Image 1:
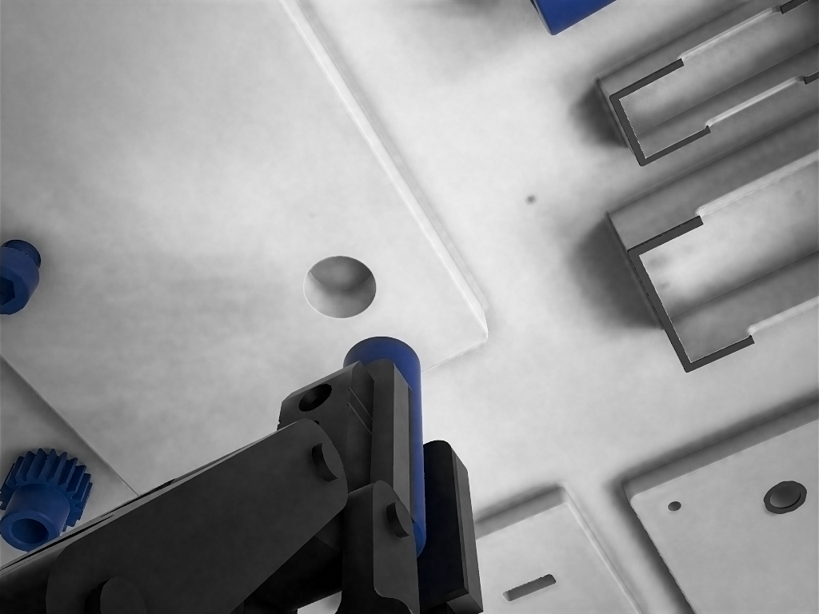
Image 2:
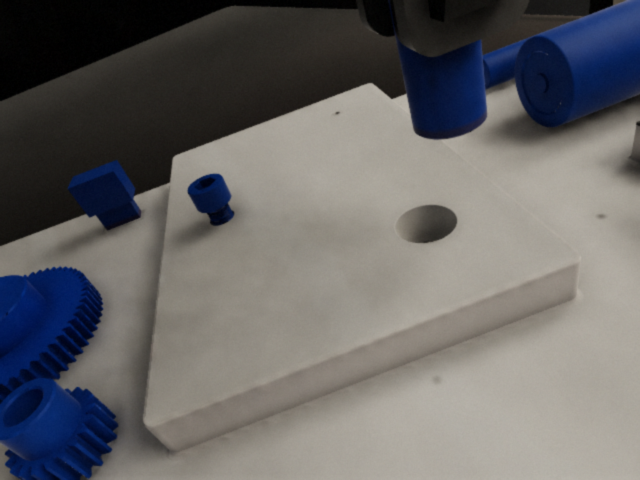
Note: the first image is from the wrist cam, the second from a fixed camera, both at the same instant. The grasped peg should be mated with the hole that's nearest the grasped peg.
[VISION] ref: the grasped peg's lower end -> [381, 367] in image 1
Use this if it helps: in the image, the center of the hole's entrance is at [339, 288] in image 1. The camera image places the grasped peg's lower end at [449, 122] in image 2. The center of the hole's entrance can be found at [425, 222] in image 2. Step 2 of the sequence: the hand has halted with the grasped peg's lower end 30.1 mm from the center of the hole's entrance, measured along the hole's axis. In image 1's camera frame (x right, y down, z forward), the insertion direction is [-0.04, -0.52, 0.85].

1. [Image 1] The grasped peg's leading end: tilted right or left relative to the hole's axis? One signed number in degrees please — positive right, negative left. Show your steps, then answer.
Leading end at [381, 367]
10 mm back along its center line: [380, 396]
If it were straight, that would be at [382, 396]
The difference has a component of 1.5 px left
At about 5.02 px/mm, that's 1.5 / 5.02 = 0.3 mm
Its back end leans asin(0.3 / 10) = 2° that way, so its leading end points right
Answer: 2
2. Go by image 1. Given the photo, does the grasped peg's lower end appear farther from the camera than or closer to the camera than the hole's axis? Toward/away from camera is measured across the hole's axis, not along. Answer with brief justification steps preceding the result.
Image 1: leading end at [381, 367], hole at [339, 288]
Image 2: leading end at [449, 122], hole at [425, 222]
Let g be the gap along the axis, d the offset away from image 1's camera, and s the offset to the right in image 1
s ≈ 9.5 mm
In image 1 it looks 16.1 mm out along the axis: 0.51 g + 0.86 d - 0.04 s = 16.1
In image 2 it looks 21.6 mm out along the axis: 0.79 g - 0.6 d - 0.14 s = 21.6
Solving: g = 30.0 mm, d = 1.3 mm
Answer: Farther
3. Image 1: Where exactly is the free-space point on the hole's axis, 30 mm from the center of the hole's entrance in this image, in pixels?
[336, 361]
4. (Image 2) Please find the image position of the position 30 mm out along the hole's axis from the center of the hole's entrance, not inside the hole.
[408, 125]
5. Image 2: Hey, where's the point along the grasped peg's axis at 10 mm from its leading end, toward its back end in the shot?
[443, 79]
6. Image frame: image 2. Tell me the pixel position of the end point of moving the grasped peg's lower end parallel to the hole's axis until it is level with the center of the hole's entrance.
[460, 225]
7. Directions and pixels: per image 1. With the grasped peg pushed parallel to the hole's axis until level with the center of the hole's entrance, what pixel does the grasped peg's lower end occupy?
[380, 293]
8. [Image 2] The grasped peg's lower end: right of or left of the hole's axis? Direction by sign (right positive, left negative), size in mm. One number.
9.1
